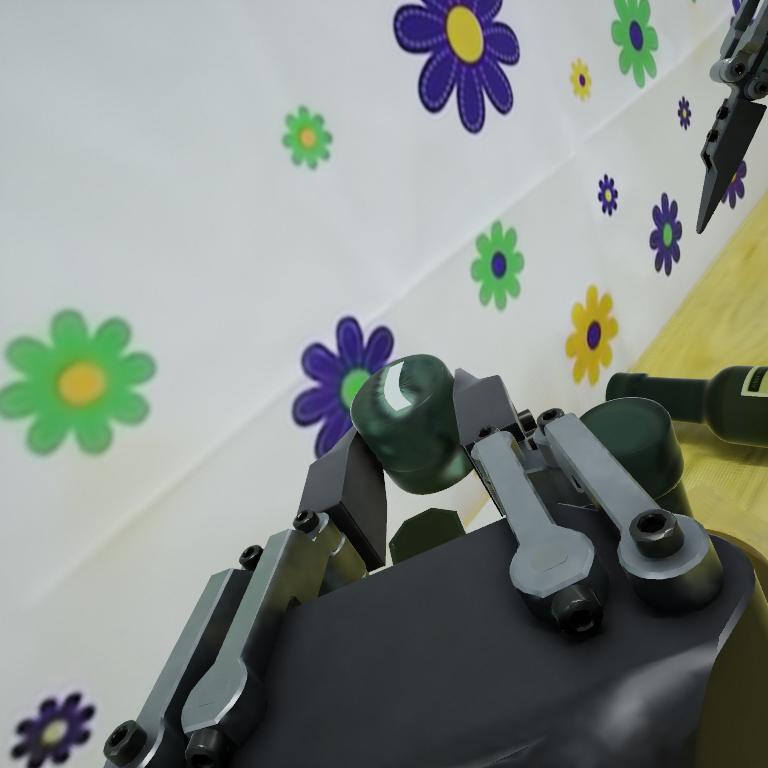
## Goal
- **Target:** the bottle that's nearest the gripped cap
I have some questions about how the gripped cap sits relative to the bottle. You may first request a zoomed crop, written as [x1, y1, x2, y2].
[290, 300, 640, 650]
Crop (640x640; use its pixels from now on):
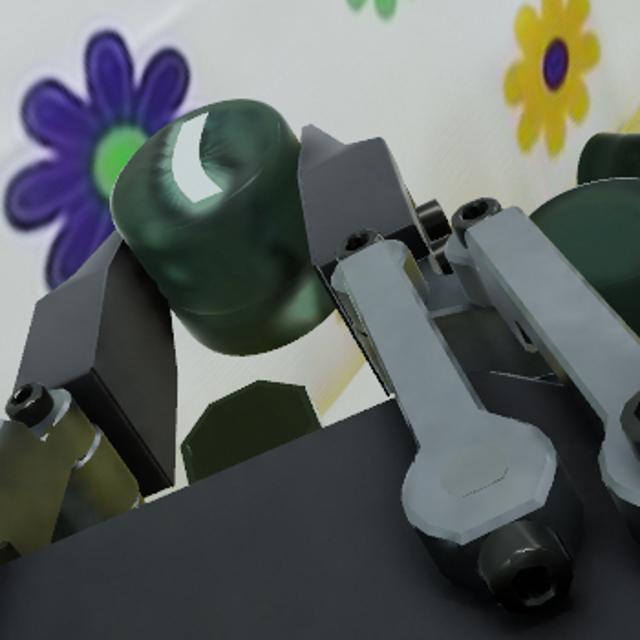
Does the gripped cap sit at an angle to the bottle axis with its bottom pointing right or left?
Right
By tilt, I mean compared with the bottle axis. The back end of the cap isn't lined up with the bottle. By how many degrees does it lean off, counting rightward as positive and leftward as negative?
-5°
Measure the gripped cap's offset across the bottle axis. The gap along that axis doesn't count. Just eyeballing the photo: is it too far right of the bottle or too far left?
It's too far right.
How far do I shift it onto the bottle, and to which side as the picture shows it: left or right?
16.0 mm to the left
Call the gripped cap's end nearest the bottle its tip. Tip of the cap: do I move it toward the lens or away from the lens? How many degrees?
Toward the lens, 5°
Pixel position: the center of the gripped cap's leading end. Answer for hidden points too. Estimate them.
[274, 285]
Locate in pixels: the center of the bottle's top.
[247, 434]
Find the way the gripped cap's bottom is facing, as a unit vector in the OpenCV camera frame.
[0.48, 0.72, 0.50]
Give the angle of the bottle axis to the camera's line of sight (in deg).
51 degrees
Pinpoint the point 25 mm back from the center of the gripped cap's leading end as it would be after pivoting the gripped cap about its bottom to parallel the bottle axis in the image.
[211, 164]
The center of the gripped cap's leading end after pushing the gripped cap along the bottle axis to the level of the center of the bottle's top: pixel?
[327, 386]
